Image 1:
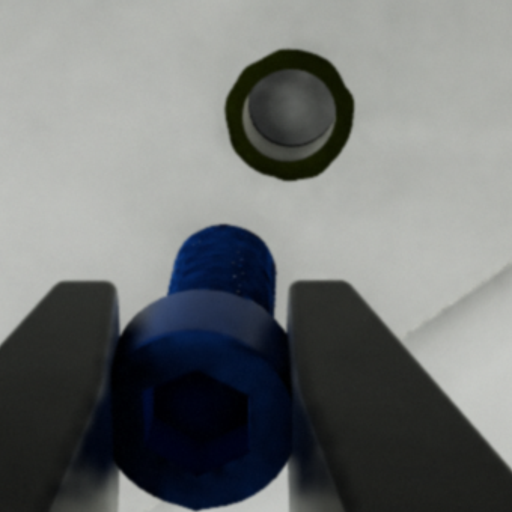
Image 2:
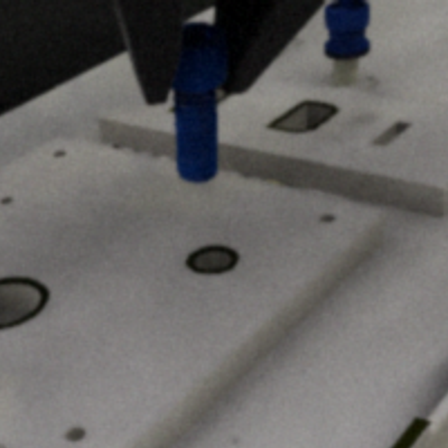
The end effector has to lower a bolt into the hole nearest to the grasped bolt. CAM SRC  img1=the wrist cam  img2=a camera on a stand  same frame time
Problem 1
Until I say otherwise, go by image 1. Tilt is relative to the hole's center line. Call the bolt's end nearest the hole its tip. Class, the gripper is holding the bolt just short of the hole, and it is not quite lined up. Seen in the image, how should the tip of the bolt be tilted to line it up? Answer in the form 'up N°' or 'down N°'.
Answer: down 6°
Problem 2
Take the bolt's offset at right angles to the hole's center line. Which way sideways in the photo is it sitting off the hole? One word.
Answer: left
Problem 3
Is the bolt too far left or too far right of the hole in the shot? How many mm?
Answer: Left, 3.9 mm
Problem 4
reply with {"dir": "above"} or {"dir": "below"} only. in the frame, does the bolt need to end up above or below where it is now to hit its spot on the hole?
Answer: {"dir": "above"}
